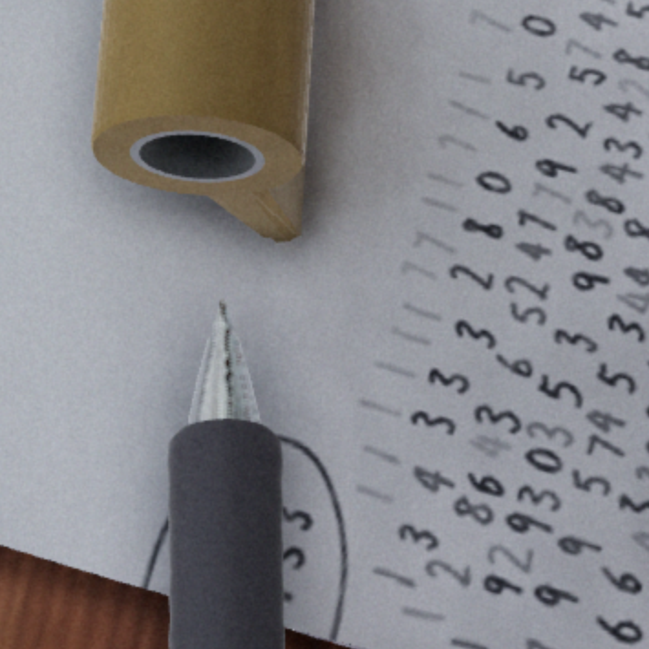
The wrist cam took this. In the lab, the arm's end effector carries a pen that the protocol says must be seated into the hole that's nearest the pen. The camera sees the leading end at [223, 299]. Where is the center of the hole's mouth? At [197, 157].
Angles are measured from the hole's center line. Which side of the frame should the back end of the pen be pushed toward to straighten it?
Left
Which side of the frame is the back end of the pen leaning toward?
Right
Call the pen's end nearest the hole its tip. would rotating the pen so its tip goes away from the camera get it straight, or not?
no
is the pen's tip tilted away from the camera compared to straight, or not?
yes
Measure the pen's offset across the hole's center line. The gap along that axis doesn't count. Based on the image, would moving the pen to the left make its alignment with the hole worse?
No
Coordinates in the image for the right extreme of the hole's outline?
[255, 161]
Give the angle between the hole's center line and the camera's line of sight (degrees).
68
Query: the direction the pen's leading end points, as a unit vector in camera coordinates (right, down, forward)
[-0.01, -0.92, 0.40]
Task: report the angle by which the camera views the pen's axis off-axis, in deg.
64
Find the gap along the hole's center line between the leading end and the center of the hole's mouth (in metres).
0.016
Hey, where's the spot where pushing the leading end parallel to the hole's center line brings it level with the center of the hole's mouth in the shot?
[233, 158]
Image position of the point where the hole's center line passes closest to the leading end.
[186, 297]
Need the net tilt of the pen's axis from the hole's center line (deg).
9
